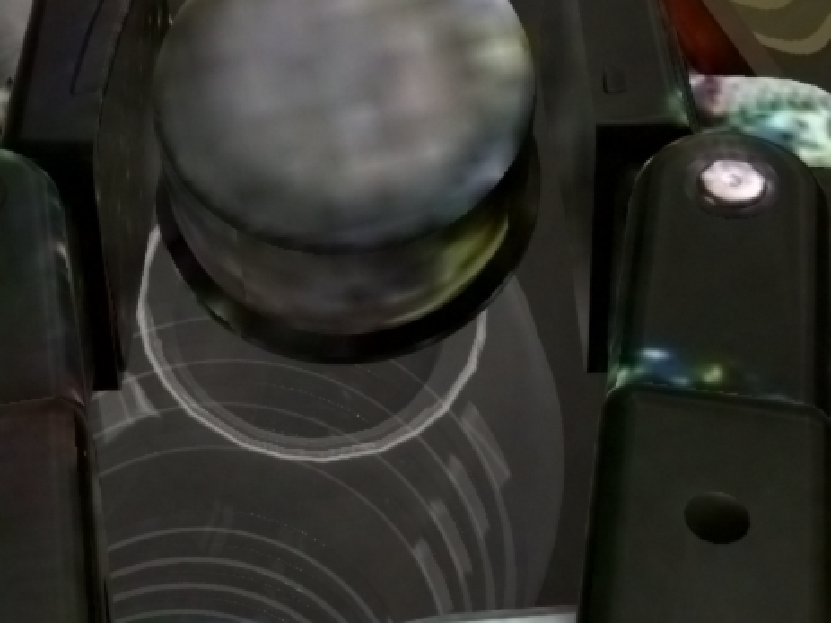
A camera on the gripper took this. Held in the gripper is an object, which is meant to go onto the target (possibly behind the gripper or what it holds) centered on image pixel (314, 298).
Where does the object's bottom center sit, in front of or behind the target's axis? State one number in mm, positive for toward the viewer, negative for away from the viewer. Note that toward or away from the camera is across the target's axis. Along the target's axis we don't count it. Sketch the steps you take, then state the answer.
Bottom at (349, 186), target at (314, 298)
Gap along the axis ≈ 22.6 mm
Pushed straight on, it lands at (313, 331)
Its miss has a component of 32.5 px toward the viewer
Scale that way ≈ 9.26 px/mm
Offset = 32.5 / 9.26 = 3.5 mm
So: 3.5
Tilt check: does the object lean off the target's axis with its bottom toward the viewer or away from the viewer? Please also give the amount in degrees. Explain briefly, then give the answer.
Bottom at (349, 186)
10 mm back along its center line: (345, 127)
If it were straight, that would be at (367, 112)
The difference has a component of 17.7 px toward the viewer
At about 9.77 px/mm, that's 17.7 / 9.77 = 1.8 mm
Its top leans asin(1.8 / 10) = 10° that way, so its bottom points away from the viewer
So: 10° away
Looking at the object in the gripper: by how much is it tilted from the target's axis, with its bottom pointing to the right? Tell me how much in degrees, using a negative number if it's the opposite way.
8
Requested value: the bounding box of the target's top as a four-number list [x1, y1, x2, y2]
[116, 141, 506, 479]
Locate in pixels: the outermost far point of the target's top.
(352, 145)
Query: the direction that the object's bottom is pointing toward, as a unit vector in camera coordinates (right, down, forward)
[-0.02, 0.59, 0.80]
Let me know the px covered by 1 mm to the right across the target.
10.7
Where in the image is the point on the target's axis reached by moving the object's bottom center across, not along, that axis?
(350, 151)
